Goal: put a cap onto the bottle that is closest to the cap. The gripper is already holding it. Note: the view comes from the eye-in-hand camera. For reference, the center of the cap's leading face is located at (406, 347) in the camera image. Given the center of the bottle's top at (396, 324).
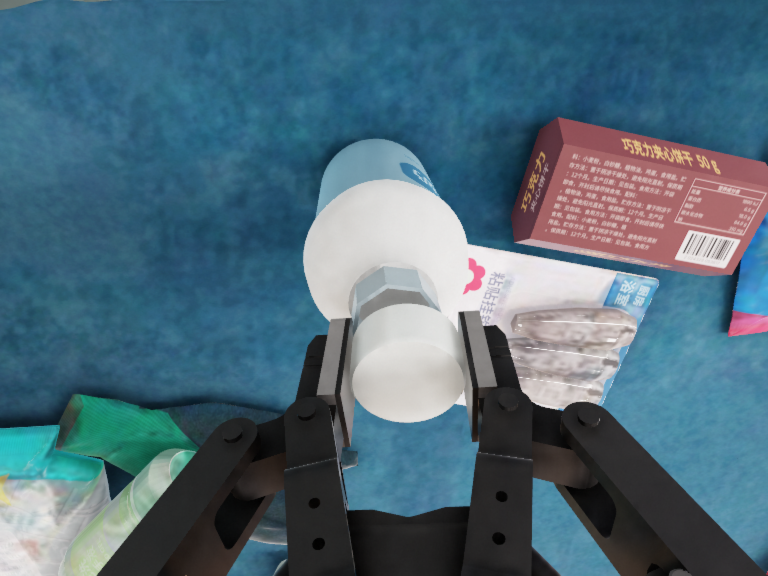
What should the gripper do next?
Swing the cap's tail end 4.8° right and 6.0° toward the camera, pivoting on its leading end. Move the cap 1.9 mm left and 7.8 mm toward the camera. Then push it straight on.
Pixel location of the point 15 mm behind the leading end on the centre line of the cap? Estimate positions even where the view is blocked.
(407, 379)
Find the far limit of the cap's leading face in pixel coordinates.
(413, 386)
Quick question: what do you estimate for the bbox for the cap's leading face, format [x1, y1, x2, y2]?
[352, 303, 460, 386]
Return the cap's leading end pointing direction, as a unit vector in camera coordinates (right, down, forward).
[0.00, -0.56, 0.83]
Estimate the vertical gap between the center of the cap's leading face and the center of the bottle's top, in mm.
2.9 mm
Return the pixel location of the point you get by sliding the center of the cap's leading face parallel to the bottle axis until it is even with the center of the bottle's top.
(405, 342)
